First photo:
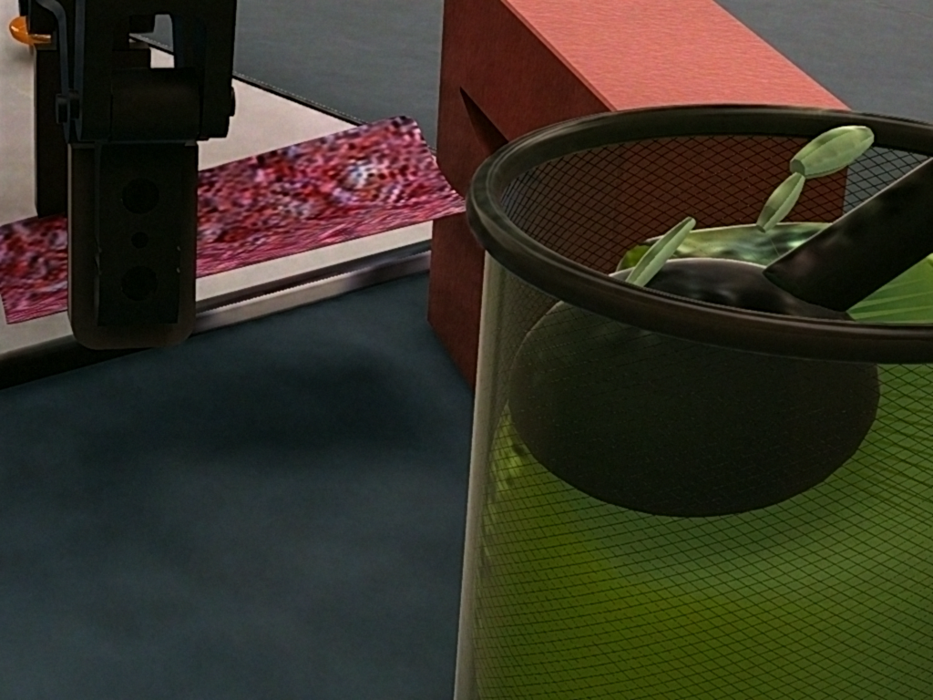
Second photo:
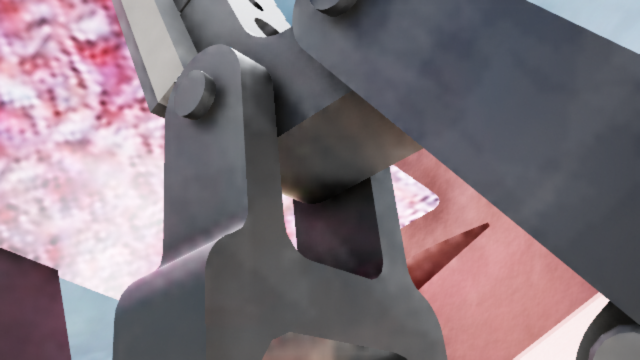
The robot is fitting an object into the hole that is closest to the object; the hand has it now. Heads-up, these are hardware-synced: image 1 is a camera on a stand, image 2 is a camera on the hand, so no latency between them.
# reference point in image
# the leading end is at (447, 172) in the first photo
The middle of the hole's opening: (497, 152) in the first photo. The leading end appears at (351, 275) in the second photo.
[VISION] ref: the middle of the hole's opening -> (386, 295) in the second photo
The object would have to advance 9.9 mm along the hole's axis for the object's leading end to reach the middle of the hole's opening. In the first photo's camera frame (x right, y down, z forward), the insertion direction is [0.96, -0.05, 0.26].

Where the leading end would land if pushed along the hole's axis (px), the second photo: (379, 284)

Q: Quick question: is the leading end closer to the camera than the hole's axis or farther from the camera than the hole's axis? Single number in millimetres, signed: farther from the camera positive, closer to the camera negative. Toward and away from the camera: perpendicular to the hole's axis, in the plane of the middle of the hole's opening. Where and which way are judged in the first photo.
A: 1.0
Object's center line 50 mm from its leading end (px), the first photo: (195, 237)

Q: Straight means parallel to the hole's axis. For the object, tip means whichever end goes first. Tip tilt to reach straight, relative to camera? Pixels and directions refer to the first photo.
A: 5° away from the camera.

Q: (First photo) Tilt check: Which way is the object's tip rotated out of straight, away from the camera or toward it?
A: The tip is rotated 5° toward the camera.
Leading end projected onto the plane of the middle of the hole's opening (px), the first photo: (497, 170)
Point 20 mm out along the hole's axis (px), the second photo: (328, 278)
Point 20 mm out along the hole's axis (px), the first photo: (397, 155)

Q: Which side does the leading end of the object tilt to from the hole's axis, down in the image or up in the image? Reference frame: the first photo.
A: Up

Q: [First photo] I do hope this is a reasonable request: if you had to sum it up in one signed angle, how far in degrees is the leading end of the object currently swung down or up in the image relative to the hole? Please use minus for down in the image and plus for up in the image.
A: +12°
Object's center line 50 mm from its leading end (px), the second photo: (158, 174)
